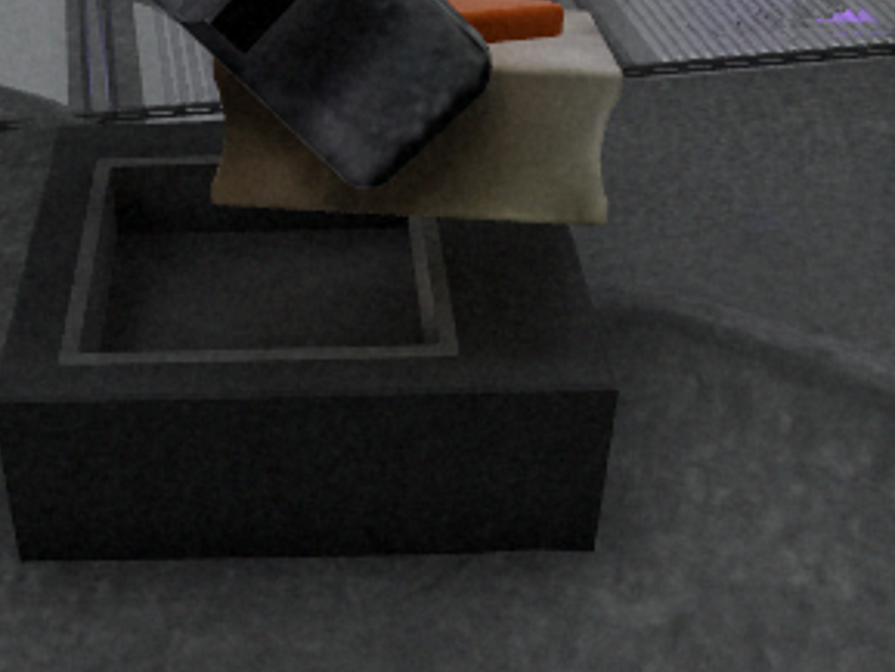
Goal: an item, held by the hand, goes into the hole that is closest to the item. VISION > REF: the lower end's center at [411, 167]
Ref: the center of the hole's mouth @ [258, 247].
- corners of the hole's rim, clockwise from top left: [110, 166], [411, 157], [439, 345], [77, 353]
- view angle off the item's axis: 76°
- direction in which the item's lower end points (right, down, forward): [-0.02, 0.92, 0.39]
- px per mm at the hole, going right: 6.6
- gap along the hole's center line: 0.0194 m
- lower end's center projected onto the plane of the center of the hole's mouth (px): [407, 284]

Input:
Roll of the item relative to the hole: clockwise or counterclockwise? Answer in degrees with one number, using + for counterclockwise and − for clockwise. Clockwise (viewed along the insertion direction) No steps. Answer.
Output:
-7

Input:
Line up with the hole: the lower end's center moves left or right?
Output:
left

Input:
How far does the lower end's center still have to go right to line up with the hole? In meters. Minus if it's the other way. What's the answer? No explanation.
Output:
-0.0220

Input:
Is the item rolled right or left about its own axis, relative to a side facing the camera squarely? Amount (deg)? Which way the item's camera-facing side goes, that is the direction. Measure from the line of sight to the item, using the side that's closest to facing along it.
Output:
left, 1°

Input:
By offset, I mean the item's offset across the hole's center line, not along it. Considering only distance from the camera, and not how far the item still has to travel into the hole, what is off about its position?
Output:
It is too close to the camera

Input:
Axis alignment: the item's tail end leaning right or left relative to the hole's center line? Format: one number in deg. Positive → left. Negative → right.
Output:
-3

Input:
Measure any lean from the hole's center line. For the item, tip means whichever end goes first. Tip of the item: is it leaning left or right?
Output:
Left.

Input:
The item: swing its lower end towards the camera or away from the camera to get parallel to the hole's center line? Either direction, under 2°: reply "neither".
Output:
away

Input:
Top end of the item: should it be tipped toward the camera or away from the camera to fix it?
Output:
toward
